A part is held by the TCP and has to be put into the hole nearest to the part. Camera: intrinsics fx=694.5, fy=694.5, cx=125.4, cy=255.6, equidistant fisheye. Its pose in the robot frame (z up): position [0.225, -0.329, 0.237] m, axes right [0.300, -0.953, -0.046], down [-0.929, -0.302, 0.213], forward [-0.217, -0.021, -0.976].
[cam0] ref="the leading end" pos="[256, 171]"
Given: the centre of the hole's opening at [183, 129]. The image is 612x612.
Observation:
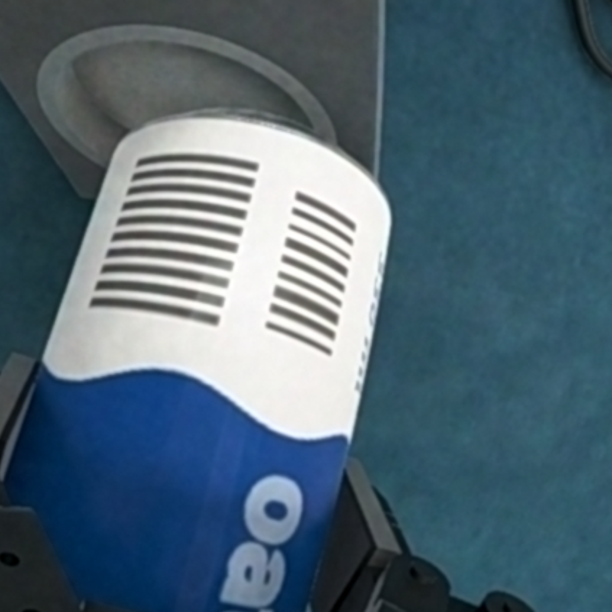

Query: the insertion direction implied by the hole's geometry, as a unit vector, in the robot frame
[0.84, 0.00, -0.54]

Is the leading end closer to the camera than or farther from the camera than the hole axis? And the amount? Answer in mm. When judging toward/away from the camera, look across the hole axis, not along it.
Closer, 4.1 mm

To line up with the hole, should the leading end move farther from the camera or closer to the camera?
Farther

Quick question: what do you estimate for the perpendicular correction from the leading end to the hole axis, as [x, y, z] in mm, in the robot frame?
[-3.4, 18.9, -5.4]

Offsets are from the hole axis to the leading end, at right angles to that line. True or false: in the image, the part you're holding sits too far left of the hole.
False

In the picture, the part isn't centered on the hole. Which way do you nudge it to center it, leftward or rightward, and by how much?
Leftward, 19.5 mm

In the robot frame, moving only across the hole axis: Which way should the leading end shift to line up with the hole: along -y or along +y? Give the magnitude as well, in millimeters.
+y, 18.9 mm

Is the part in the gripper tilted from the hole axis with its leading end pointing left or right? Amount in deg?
Right, 0.7°
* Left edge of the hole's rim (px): [55, 97]
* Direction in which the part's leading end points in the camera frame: [0.29, -0.89, 0.34]
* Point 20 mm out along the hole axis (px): [162, 199]
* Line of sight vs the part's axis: 60.3°
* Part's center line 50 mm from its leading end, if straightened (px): [205, 377]
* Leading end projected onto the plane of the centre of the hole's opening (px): [263, 141]
